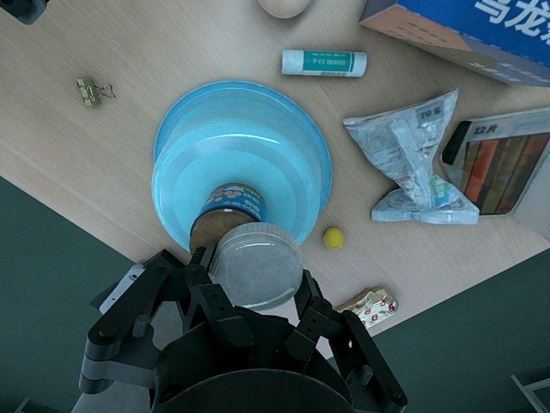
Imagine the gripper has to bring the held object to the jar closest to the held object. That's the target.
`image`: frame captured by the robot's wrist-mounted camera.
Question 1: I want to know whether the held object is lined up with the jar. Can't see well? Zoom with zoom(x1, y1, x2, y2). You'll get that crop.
zoom(110, 130, 330, 350)
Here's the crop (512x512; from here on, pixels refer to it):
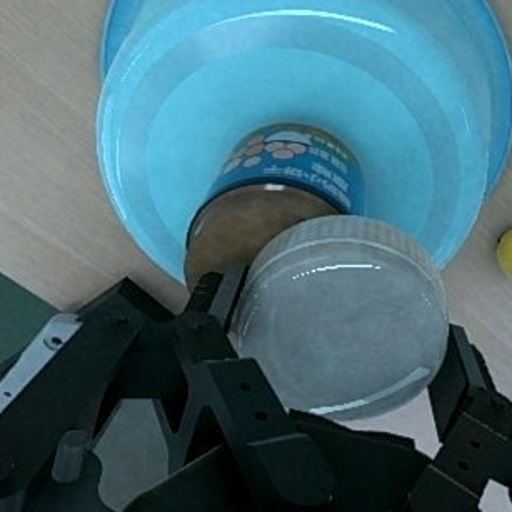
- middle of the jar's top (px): x=269, y=280
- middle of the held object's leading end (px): x=344, y=301
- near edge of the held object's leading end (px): x=363, y=215
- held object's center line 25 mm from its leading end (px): x=341, y=350
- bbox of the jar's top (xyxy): [184, 209, 353, 341]
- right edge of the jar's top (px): x=353, y=294
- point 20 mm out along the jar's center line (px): x=258, y=319
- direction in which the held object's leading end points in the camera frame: [-0.02, -0.42, 0.91]
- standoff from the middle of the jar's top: 0.009 m
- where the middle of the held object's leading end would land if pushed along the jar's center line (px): x=346, y=284
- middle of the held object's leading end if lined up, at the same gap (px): x=264, y=297

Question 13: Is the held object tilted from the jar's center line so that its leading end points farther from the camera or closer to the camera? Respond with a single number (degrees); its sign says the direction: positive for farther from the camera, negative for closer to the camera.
5.3

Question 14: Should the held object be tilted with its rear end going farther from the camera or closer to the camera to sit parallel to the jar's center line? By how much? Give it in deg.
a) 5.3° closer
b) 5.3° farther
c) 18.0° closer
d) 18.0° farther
b

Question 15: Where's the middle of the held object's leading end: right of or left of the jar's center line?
right

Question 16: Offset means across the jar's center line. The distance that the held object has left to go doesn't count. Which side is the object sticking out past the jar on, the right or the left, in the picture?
right
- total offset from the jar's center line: 0.028 m
